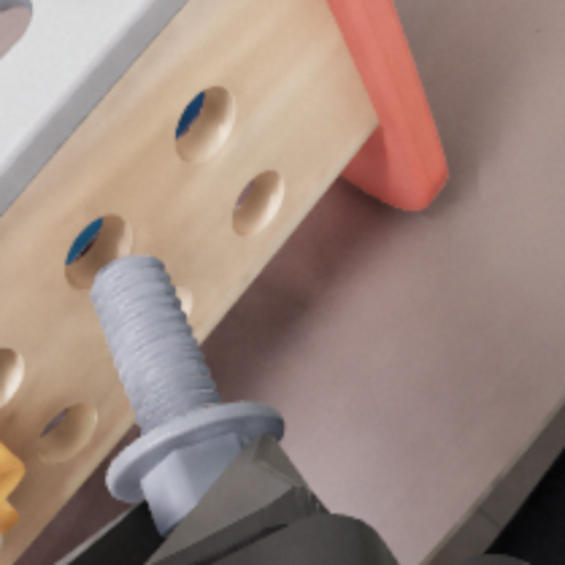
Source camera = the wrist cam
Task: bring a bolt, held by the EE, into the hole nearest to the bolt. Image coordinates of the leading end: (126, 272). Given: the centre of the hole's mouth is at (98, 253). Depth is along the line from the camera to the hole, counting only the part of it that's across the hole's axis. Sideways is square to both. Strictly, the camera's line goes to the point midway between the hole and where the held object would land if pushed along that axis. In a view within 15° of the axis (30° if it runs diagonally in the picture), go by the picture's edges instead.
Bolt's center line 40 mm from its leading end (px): (198, 454)
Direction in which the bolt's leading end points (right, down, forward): [-0.29, -0.80, 0.53]
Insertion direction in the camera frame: [-0.61, -0.49, 0.62]
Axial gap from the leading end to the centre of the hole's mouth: 11.7 mm
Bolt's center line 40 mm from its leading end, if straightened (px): (274, 386)
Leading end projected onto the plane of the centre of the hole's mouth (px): (89, 244)
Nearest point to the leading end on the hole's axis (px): (135, 281)
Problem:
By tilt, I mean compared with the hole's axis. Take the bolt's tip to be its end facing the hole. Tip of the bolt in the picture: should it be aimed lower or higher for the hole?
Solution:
lower
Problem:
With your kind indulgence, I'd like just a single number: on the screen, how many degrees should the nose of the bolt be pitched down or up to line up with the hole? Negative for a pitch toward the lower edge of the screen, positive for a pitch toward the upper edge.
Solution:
-26°
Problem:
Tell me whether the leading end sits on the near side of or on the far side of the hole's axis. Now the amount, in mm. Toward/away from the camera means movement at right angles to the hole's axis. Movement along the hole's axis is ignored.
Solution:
Near side, 4.2 mm
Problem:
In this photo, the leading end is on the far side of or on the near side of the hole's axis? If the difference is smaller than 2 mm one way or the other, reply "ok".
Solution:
Near side
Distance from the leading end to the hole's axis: 4.2 mm
